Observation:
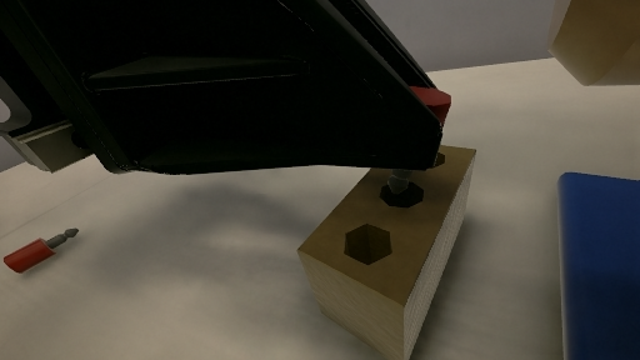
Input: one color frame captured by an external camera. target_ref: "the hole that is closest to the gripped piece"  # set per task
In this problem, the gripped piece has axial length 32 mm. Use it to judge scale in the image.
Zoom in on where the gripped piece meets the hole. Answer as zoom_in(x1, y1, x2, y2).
zoom_in(310, 60, 480, 230)
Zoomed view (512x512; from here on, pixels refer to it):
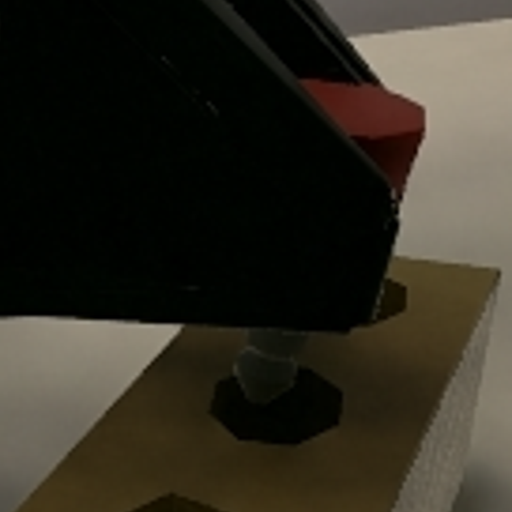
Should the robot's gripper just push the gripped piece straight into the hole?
Not yet. Tilt the gripped piece's rear end 13° to the left and 2° further from the camera, pivoting on its bottom. Shift the gripped piece 2 mm to the right. Then slide it straight in.
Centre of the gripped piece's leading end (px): (257, 398)
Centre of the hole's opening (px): (274, 402)
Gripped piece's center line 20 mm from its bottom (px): (306, 232)
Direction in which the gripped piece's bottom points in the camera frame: [-0.02, 0.77, 0.64]
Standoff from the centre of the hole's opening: 1 mm
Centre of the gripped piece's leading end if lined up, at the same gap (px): (274, 396)
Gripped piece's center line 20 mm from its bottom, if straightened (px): (251, 227)
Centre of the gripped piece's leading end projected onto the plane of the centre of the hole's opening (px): (257, 404)
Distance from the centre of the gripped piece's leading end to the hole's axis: 2 mm
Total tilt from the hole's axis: 14°
